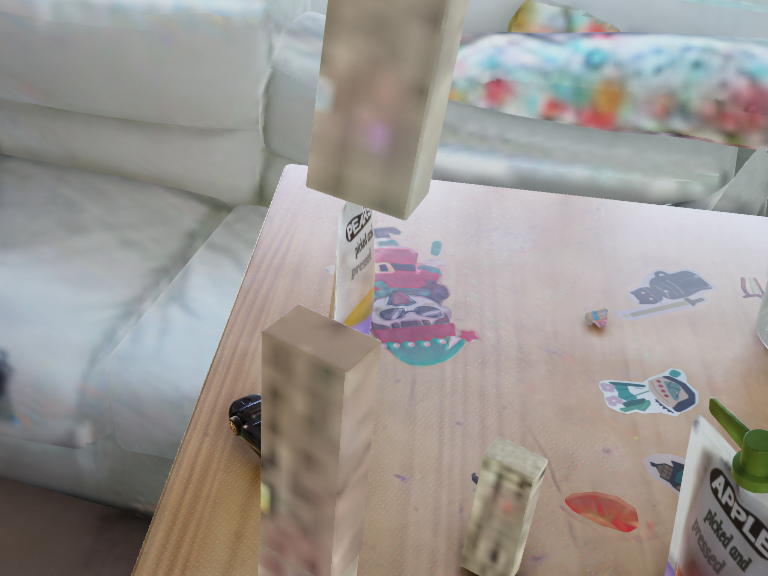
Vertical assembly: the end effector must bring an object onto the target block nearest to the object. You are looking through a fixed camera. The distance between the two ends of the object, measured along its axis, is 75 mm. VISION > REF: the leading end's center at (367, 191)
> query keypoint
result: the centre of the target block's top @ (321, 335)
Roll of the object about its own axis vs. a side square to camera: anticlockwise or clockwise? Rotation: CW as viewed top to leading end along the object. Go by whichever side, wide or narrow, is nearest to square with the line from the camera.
Clockwise

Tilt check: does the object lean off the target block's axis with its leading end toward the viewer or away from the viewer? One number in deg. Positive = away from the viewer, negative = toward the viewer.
1

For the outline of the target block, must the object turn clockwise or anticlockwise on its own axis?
Clockwise

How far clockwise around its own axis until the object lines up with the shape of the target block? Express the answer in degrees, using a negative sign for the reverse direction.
10

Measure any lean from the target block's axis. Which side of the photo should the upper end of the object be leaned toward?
The left.

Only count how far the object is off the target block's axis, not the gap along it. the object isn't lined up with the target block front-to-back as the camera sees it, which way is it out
back, away from the camera

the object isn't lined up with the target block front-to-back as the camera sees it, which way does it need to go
forward, toward the camera
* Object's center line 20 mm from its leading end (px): (380, 111)
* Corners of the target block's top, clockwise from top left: (259, 330), (298, 301), (383, 340), (347, 373)
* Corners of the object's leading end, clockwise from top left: (304, 188), (332, 162), (429, 194), (406, 222)
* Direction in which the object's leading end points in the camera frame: [-0.15, 0.81, 0.57]
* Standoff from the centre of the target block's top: 33 mm
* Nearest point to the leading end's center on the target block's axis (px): (328, 216)
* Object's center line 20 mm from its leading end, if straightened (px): (374, 109)
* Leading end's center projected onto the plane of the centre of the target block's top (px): (358, 306)
